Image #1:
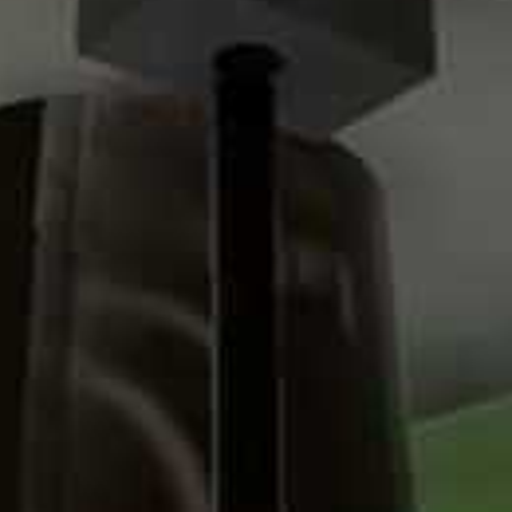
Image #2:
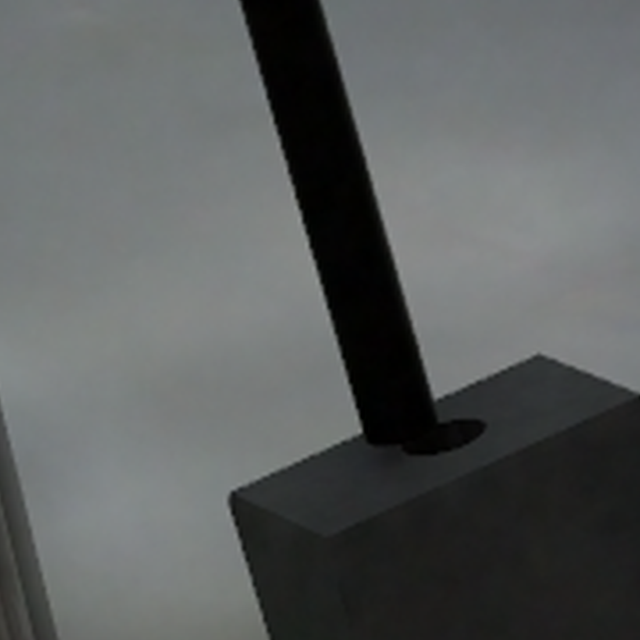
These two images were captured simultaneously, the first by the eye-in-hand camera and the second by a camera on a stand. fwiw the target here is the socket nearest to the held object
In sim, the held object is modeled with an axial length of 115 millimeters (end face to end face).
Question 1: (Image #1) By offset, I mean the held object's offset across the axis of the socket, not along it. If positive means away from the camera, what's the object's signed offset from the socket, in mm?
+2.6 mm
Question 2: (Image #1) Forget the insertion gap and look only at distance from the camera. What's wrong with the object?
Too far from the camera.
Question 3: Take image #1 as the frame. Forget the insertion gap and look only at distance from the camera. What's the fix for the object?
Move it toward the camera.
